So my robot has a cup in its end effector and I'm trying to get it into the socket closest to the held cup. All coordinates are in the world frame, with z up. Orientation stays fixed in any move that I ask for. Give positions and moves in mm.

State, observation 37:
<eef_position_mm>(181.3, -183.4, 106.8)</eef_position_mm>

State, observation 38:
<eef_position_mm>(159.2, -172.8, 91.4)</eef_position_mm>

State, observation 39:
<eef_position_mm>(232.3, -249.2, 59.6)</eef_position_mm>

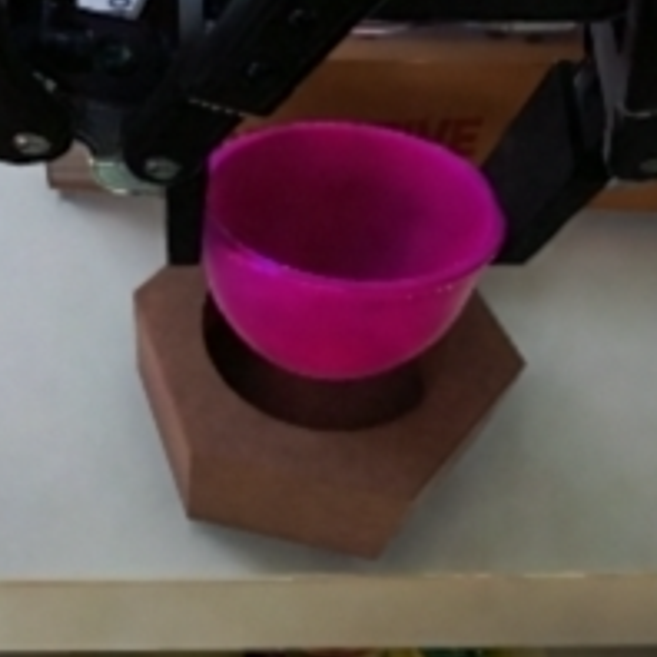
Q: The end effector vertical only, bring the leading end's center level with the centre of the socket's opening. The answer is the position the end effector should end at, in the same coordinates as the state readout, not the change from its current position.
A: (232.3, -249.2, 56.1)
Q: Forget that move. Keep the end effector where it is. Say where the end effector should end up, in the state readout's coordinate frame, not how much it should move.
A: (232.3, -249.2, 59.6)
